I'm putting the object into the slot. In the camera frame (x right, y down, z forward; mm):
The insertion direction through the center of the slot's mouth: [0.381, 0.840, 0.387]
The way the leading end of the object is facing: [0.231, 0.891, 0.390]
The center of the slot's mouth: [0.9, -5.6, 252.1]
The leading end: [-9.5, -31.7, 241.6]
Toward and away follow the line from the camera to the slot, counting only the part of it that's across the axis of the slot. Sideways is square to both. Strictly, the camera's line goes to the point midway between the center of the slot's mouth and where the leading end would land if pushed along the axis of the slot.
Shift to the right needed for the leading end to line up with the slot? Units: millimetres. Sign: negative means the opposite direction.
-1
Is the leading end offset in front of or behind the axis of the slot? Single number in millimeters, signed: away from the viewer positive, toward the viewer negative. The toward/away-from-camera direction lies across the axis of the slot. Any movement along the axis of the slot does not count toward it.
+1
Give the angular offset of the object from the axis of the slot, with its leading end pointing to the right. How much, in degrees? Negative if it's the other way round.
-9
